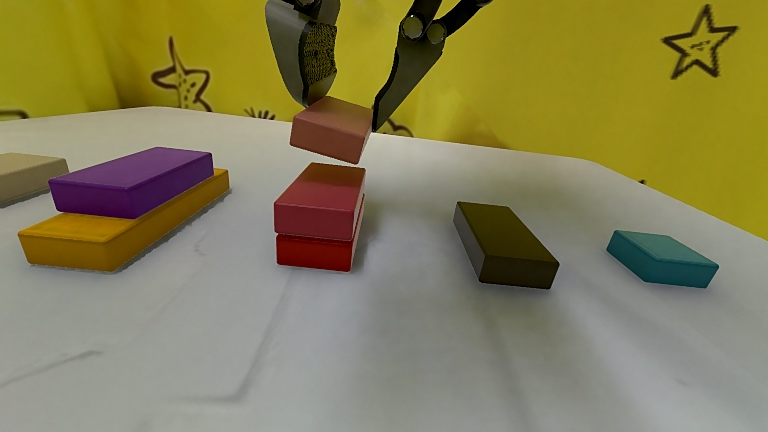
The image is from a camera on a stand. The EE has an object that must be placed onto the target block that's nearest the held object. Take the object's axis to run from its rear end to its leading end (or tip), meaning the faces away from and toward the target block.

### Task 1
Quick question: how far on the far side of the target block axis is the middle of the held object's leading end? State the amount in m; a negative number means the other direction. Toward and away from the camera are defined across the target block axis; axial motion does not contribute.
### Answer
0.0241
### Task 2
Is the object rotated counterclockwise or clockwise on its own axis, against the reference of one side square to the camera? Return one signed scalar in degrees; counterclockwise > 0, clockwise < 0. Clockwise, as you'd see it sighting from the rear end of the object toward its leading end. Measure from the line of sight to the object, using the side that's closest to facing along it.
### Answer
-7
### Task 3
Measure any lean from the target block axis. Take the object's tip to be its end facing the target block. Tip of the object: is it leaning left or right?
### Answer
Left.
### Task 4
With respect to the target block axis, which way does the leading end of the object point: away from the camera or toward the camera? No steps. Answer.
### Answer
away
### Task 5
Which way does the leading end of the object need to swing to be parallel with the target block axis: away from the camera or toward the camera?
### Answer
toward
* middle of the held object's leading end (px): (336, 138)
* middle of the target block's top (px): (328, 181)
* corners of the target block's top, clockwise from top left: (310, 161), (366, 167), (355, 211), (271, 202)
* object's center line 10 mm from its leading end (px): (341, 118)
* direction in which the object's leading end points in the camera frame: [-0.28, 0.84, 0.46]
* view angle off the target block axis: 72 degrees
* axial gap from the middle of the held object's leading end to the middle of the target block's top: 0.0147 m
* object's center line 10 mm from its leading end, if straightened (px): (337, 117)
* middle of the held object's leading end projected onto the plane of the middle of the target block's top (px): (335, 167)
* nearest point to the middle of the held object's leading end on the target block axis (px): (329, 148)
